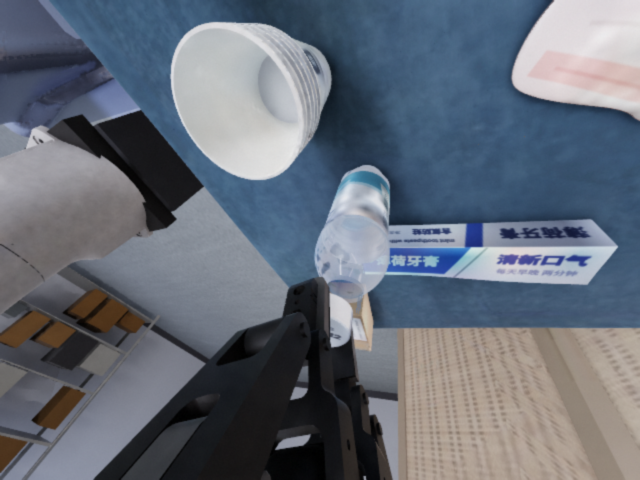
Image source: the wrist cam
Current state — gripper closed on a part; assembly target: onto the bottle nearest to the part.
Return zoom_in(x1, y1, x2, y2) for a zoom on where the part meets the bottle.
zoom_in(280, 230, 400, 350)
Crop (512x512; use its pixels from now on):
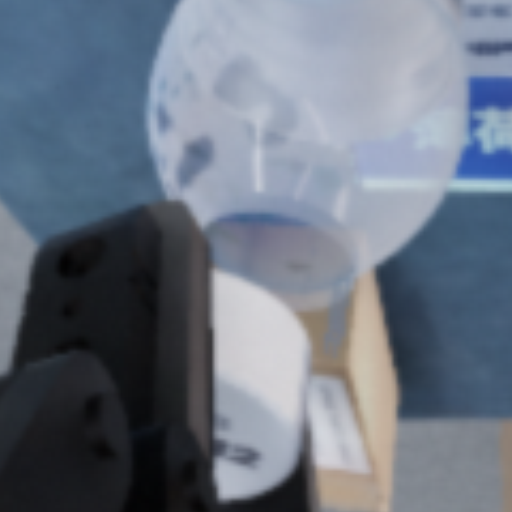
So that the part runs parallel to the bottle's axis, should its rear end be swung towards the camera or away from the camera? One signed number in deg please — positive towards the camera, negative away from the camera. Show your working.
If it were straight, the part would be seen about 60° from end-on
It's seen about 53° from end-on
Its rear end leans 60 - 53 = 7° towards the camera, so its leading end points away from the camera
=> -7
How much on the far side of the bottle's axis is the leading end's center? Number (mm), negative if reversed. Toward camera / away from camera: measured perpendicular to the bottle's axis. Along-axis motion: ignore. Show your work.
Leading end at (203, 335), bottle at (260, 331)
Gap along the axis ≈ 7.3 mm
Pushed straight on, it lands at (214, 291)
Its miss has a component of 27.7 px towards the camera
Scale that way ≈ 3.62 px/mm
Offset = 27.7 / 3.62 = 7.7 mm
=> -7.7
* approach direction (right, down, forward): [0.24, -0.66, 0.71]
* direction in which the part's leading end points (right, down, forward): [0.21, -0.57, 0.79]
